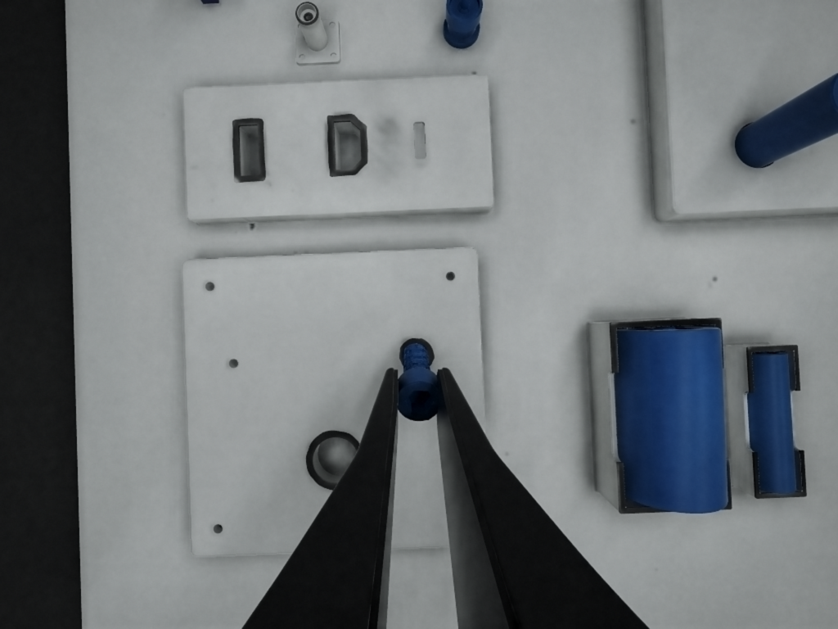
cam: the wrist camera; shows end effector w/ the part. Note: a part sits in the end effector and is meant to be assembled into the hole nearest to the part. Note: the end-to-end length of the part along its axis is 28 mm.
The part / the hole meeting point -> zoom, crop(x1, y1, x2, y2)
crop(370, 310, 480, 420)
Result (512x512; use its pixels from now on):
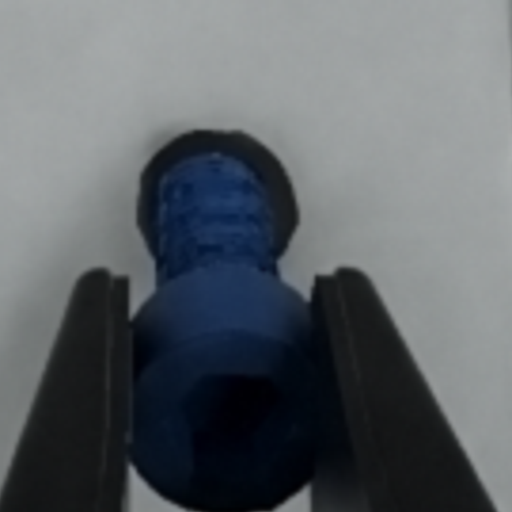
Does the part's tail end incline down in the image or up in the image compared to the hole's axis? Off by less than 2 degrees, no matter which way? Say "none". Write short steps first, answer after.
Leading end at (208, 202)
20 mm back along its center line: (217, 345)
If it were straight, that would be at (204, 226)
The difference has a component of 121.6 px down in the image
At about 16.4 px/mm, that's 121.6 / 16.4 = 7.4 mm
Its tail end leans asin(7.4 / 20) = 22° that way, so its leading end points up in the image
=> Down
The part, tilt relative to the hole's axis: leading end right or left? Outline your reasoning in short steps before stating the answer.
Leading end at (208, 202)
20 mm back along its center line: (217, 345)
If it were straight, that would be at (204, 226)
The difference has a component of 12.7 px right
At about 16.24 px/mm, that's 12.7 / 16.24 = 0.8 mm
Its tail end leans asin(0.8 / 20) = 2° that way, so its leading end points left
=> Left
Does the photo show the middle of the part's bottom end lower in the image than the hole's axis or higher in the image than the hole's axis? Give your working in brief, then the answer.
Leading end at (208, 202), hole at (216, 208)
Gap along the axis ≈ 18.2 mm
Pushed straight in, it lands at (212, 186)
Its miss has a component of 22.2 px up in the image
Scale that way ≈ 12.53 px/mm
Offset = 22.2 / 12.53 = 1.8 mm
=> Higher
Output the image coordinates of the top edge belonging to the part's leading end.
(209, 149)
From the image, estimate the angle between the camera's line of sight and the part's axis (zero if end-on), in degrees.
26 degrees
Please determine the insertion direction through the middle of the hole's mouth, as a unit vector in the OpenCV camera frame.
[0.01, 0.02, 1.00]
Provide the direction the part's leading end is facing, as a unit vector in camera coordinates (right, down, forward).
[-0.03, -0.35, 0.94]
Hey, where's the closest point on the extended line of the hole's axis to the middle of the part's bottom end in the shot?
(213, 227)
